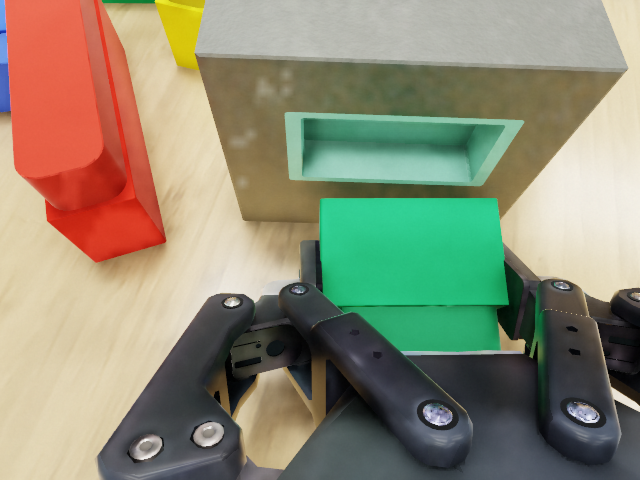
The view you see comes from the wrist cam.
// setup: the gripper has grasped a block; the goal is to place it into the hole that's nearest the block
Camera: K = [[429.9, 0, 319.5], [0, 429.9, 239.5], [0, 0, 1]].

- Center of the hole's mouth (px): (394, 153)
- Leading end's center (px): (400, 212)
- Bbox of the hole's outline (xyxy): [300, 117, 506, 182]
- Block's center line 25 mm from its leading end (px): (404, 276)
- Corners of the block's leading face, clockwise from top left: (319, 198), (498, 197), (467, 225), (319, 225)
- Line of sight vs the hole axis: 53 degrees
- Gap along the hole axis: 0.9 cm
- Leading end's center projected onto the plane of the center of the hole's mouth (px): (399, 192)

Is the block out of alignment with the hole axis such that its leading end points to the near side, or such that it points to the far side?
Near side

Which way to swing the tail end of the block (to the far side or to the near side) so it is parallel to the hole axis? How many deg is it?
10 degrees to the near side

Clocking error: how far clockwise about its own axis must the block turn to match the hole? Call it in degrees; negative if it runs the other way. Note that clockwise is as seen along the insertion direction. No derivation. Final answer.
1

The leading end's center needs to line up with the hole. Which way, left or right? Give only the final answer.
Left

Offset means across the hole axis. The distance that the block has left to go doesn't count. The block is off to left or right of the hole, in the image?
Right

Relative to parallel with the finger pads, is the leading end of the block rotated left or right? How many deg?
0 degrees

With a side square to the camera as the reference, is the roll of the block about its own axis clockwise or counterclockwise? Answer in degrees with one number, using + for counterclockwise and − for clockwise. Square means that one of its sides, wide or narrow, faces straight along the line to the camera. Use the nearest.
-12

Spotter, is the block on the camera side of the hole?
No

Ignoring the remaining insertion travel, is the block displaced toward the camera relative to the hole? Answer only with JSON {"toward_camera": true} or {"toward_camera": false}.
{"toward_camera": false}
